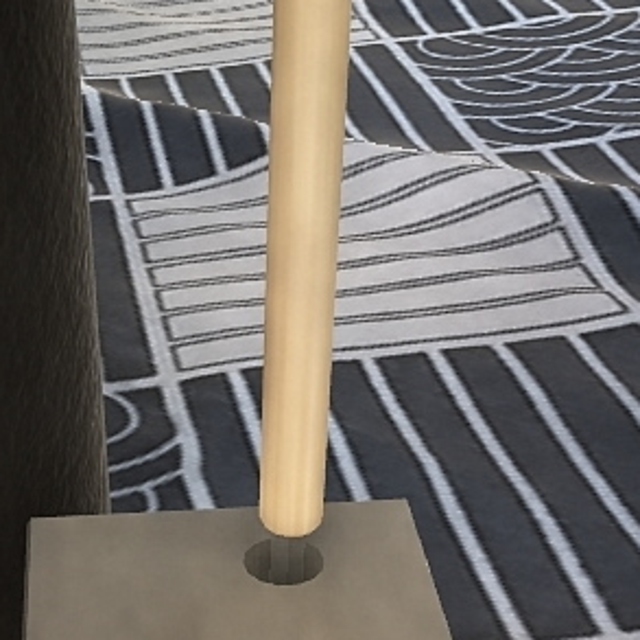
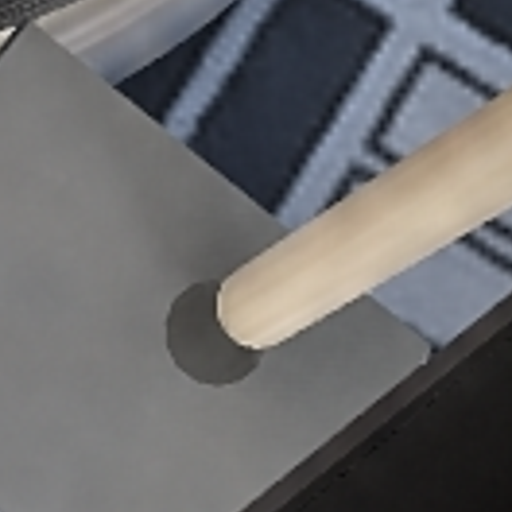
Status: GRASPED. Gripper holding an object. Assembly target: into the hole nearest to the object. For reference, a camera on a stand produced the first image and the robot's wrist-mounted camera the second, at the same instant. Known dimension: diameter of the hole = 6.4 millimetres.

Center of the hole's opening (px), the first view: (283, 561)
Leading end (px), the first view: (290, 521)
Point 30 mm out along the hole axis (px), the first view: (288, 210)
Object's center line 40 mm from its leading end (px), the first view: (311, 24)
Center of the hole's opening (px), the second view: (216, 332)
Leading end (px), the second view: (254, 308)
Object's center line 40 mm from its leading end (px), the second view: (435, 194)
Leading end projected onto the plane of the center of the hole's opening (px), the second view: (244, 315)
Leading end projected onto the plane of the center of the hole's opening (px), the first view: (290, 546)
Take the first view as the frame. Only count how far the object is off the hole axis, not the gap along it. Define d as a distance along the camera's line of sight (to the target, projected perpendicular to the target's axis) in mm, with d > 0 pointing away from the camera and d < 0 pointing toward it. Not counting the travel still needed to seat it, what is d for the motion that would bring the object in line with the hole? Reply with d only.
-2.0
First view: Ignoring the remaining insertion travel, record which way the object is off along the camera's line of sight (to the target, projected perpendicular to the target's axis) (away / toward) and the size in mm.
Away, 2.0 mm
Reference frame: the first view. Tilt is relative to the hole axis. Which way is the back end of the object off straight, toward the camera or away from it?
Toward the camera, by 2°.
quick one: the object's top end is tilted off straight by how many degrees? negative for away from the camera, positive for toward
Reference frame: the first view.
+2°
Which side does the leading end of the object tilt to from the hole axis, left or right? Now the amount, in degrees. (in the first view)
Left, 1°
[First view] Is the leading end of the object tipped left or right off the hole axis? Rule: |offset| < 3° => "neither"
neither
